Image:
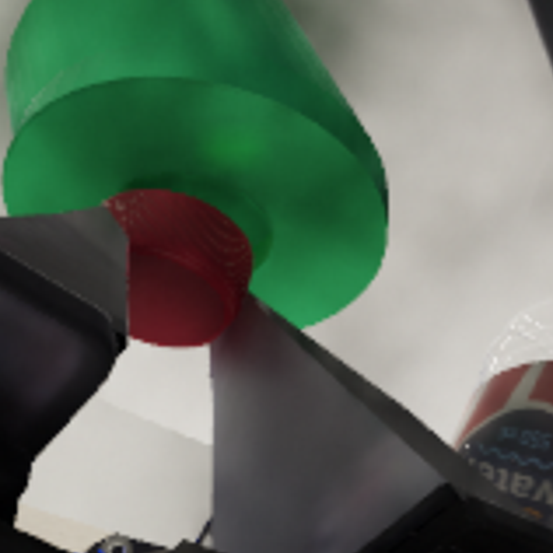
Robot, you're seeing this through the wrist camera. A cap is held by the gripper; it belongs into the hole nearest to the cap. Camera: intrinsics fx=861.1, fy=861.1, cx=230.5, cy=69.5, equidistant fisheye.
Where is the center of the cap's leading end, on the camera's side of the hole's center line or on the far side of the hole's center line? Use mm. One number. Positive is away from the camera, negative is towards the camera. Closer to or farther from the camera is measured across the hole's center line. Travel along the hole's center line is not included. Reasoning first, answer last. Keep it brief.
Leading end at (170, 249), hole at (188, 232)
Gap along the axis ≈ 12.6 mm
Pushed straight in, it lands at (182, 199)
Its miss has a component of 30.2 px towards the camera
Scale that way ≈ 3.31 px/mm
Offset = 30.2 / 3.31 = 9.1 mm
So: -9.1

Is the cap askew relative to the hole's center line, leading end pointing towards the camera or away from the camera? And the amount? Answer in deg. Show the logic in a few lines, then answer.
Leading end at (170, 249)
10 mm back along its center line: (156, 291)
If it were straight, that would be at (159, 293)
The difference has a component of 0.5 px towards the camera
At about 3.27 px/mm, that's 0.5 / 3.27 = 0.2 mm
Its rear end leans asin(0.2 / 10) = 1° that way, so its leading end points away from the camera
So: Away, 1 deg

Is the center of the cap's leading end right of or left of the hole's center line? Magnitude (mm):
Left, 2.6 mm

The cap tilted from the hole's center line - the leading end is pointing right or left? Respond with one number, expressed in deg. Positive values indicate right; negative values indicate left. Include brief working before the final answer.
Leading end at (170, 249)
10 mm back along its center line: (156, 291)
If it were straight, that would be at (159, 293)
The difference has a component of 3.3 px left
At about 5.77 px/mm, that's 3.3 / 5.77 = 0.6 mm
Its rear end leans asin(0.6 / 10) = 3° that way, so its leading end points right
So: 3
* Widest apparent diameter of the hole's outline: 168 px
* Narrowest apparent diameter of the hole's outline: 107 px
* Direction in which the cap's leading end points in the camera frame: [0.19, -0.59, 0.78]
